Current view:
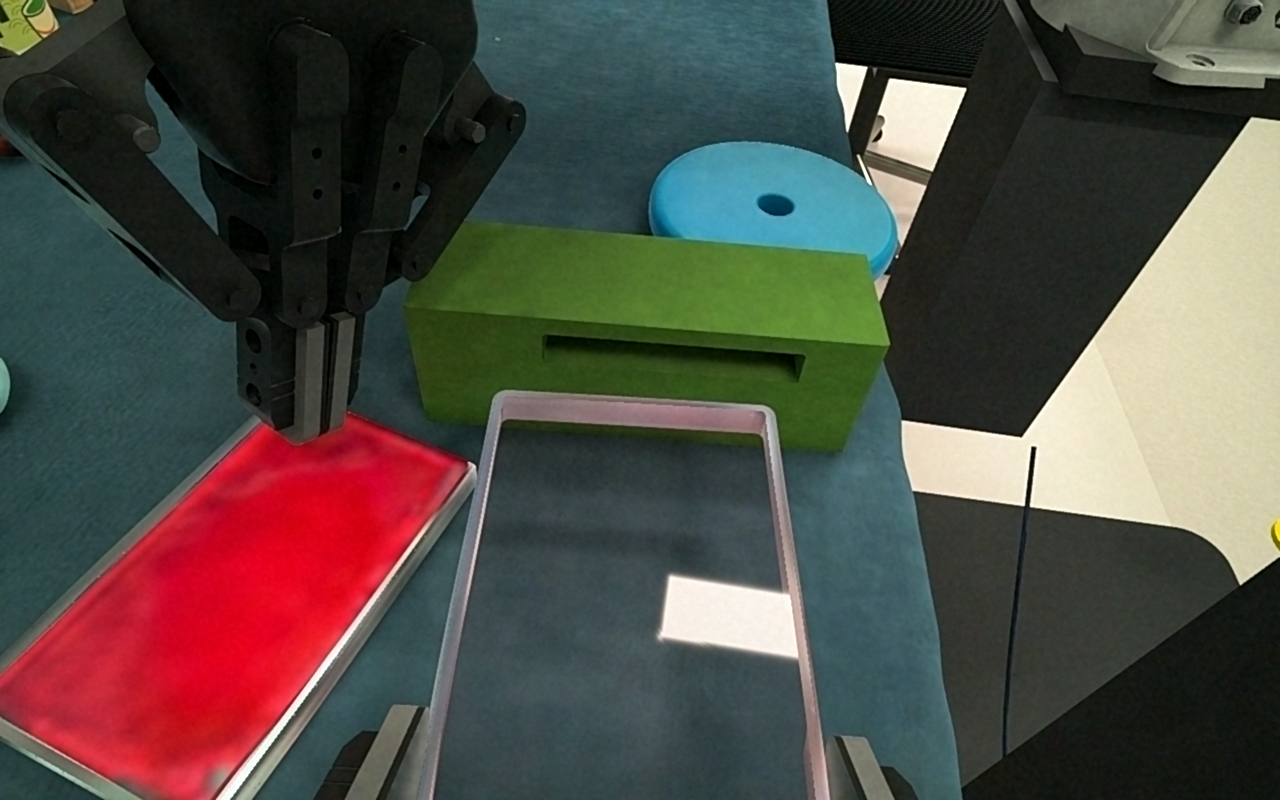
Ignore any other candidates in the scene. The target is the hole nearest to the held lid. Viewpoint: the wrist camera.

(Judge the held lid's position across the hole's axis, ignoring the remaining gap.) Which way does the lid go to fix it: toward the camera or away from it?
Away from the camera, 1 mm.
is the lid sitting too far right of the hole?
no
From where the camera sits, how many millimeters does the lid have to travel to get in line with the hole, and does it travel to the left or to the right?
11 mm, to the right
